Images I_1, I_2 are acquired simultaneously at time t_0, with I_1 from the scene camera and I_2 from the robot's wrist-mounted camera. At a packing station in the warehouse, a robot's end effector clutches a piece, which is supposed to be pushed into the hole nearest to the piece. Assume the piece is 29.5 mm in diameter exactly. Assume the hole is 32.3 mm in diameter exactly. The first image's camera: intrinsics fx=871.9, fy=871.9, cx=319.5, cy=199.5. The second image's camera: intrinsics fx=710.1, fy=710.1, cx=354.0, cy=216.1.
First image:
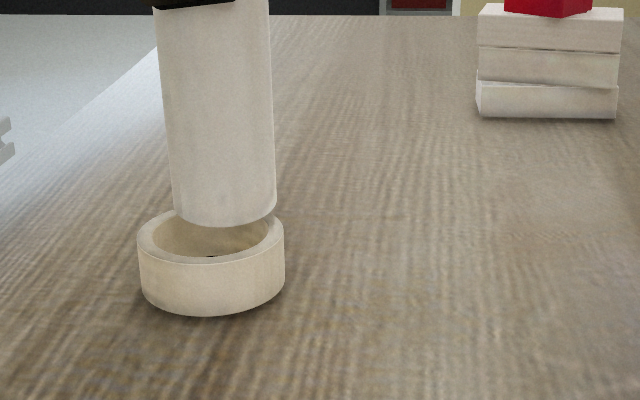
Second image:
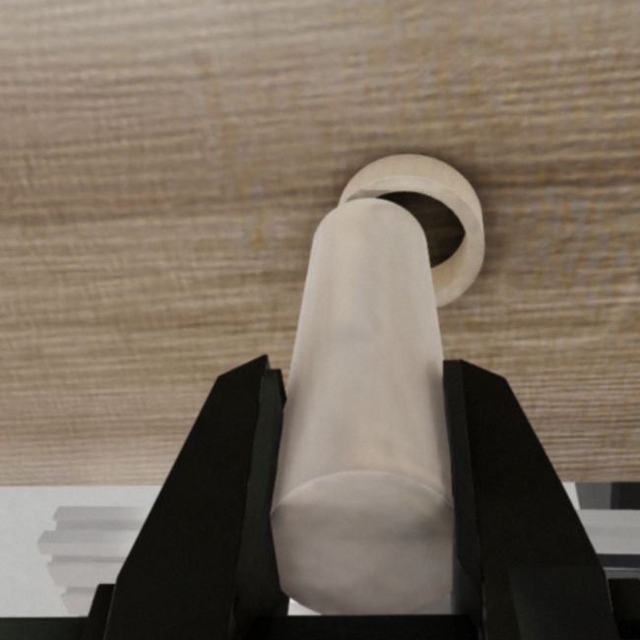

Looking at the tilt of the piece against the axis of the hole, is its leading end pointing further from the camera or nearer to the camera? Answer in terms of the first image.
Further
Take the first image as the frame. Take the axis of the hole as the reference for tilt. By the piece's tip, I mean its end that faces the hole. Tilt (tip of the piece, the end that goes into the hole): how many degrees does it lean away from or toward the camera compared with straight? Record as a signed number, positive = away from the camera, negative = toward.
6°
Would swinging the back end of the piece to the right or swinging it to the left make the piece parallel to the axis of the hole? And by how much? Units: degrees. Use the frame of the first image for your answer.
1° right
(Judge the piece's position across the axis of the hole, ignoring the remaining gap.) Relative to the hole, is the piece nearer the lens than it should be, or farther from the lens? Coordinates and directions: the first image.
Farther
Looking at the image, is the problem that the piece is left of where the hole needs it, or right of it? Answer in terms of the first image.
It's right of it.
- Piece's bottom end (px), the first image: (225, 202)
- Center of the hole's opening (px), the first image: (210, 231)
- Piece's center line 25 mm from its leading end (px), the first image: (219, 122)
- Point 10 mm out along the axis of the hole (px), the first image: (208, 198)
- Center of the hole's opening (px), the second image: (405, 247)
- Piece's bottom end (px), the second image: (369, 249)
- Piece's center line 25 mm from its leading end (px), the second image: (368, 300)
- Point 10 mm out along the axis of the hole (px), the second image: (403, 266)
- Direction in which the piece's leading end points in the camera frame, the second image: [0.03, -0.42, 0.91]
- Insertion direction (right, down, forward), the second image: [0.12, -0.44, 0.89]
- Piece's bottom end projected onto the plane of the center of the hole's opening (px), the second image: (371, 240)
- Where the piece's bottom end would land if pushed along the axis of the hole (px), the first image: (226, 218)
